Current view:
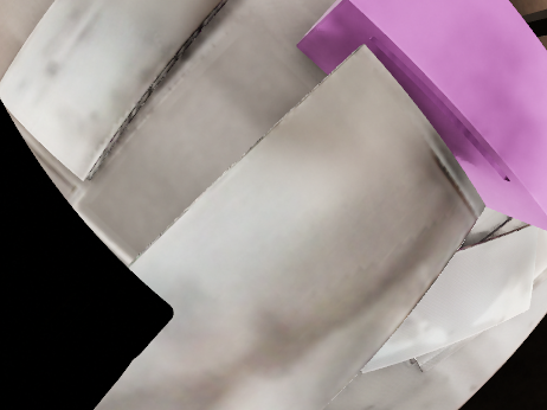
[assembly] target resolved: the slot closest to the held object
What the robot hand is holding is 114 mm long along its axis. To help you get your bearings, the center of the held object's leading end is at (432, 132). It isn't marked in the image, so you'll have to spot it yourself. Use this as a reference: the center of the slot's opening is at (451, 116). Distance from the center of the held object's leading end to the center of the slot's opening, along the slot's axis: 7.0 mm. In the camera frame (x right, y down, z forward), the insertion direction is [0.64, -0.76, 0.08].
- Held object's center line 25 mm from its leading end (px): (376, 200)
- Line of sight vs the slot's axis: 70.1 deg
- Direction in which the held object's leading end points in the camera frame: [0.68, -0.66, 0.33]
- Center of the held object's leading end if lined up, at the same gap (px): (437, 135)
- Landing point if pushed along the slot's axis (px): (446, 113)
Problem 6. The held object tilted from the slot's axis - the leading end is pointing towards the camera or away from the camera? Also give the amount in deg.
16.0 deg away
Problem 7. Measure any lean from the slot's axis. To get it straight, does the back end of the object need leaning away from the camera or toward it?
Away from the camera
